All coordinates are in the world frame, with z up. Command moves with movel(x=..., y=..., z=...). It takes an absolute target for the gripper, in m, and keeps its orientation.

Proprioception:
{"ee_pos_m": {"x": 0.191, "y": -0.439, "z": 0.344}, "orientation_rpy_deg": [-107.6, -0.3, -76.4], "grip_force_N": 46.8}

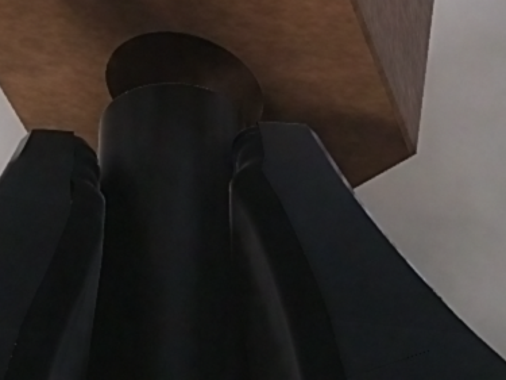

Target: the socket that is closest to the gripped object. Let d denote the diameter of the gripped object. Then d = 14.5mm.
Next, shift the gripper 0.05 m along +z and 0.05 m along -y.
movel(x=0.191, y=-0.489, z=0.394)
